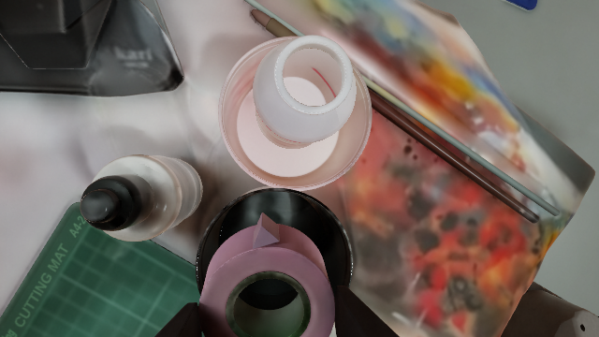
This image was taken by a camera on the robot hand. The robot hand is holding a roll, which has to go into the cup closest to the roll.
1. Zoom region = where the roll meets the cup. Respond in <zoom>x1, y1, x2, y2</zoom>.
<zoom>150, 27, 460, 337</zoom>
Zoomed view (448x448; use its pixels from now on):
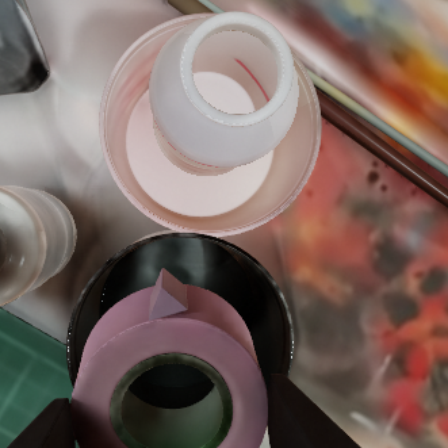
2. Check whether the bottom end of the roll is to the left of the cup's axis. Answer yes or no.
Yes
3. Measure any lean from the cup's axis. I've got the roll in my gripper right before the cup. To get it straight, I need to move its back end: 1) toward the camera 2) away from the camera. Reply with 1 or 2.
1
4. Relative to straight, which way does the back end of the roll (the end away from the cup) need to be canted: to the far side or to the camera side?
Camera side
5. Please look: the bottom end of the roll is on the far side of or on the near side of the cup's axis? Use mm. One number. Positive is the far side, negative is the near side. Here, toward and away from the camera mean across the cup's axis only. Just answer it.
-1.7
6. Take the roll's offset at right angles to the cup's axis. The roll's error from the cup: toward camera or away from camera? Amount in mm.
Toward camera, 1.7 mm.
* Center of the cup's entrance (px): (182,346)
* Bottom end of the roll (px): (170,365)
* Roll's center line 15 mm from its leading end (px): (170,400)
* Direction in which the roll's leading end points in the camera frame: [-0.09, -0.20, 0.98]
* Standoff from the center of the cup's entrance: 21.2 mm
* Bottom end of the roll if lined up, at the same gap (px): (186,370)
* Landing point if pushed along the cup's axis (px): (169,342)
